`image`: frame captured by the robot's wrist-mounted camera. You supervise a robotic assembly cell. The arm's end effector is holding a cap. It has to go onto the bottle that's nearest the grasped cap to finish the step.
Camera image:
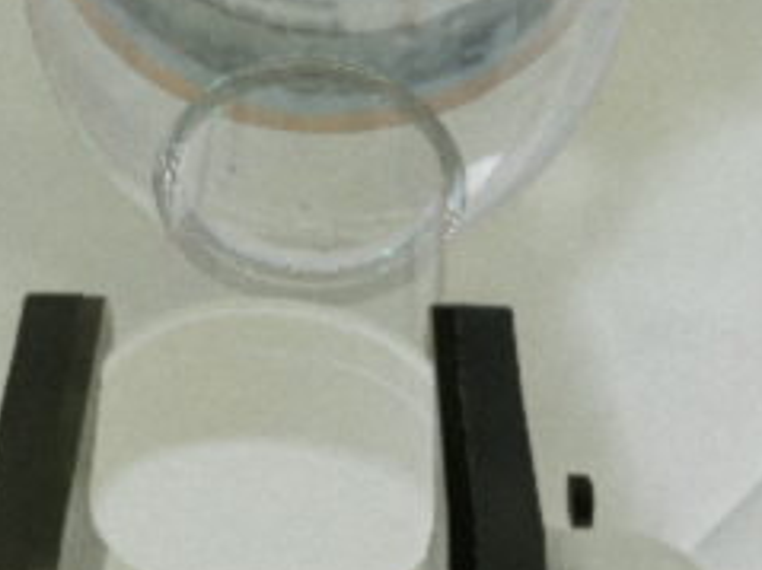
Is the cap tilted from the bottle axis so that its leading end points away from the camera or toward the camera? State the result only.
Toward
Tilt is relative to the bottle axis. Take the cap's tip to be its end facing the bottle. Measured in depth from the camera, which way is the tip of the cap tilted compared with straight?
Toward the camera
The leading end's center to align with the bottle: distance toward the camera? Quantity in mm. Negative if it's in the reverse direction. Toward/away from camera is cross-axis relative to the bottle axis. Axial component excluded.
-0.1
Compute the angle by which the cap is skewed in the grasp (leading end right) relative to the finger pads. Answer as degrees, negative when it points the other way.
2
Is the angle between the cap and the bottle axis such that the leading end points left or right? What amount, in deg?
0°
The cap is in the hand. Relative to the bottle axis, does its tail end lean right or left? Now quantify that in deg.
0°
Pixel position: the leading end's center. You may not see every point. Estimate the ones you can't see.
[272, 400]
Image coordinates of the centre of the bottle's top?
[308, 200]
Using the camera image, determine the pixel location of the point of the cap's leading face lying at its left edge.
[98, 386]
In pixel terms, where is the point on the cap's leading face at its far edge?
[266, 490]
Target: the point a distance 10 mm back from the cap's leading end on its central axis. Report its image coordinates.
[264, 504]
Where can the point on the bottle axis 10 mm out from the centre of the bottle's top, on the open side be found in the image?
[302, 275]
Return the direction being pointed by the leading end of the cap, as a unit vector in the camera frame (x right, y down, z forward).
[0.06, -0.83, 0.56]
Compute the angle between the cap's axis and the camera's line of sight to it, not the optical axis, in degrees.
56°
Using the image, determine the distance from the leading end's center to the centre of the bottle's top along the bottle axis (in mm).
25.3 mm
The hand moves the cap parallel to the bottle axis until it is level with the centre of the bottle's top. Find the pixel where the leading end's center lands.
[289, 198]
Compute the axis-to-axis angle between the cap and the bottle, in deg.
10°
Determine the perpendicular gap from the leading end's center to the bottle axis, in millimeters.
1.7 mm
